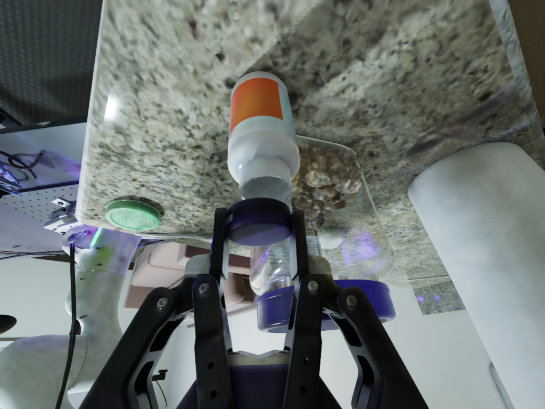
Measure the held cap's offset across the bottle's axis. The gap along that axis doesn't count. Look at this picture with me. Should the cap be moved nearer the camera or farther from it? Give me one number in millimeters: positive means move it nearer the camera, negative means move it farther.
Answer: +5 mm

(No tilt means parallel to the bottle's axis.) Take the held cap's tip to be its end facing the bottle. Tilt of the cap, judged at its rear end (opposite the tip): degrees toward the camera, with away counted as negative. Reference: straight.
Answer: -3°

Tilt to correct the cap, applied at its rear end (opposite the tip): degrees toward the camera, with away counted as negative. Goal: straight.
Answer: 3°

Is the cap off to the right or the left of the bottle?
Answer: It's off to the left.

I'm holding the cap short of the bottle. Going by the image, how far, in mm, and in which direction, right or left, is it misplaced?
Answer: 5 mm, left
